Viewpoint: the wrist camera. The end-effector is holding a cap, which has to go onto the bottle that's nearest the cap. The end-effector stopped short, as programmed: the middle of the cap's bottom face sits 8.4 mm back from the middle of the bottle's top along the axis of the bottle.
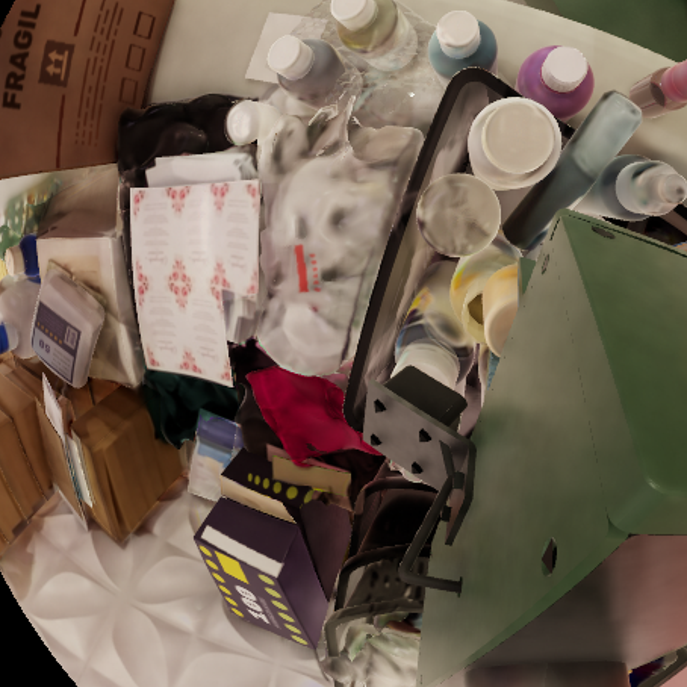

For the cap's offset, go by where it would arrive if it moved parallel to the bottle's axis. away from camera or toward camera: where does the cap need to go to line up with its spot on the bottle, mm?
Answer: away from camera, 13.3 mm
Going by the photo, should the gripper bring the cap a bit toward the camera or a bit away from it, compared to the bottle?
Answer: A bit away from the camera, 13.3 mm.
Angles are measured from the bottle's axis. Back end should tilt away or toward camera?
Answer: toward
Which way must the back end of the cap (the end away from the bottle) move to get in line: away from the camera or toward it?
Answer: Toward it
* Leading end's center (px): (519, 296)
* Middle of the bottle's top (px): (491, 318)
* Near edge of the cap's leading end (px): (517, 262)
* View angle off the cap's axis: 30.9°
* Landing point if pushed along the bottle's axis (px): (518, 292)
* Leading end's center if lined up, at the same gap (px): (491, 323)
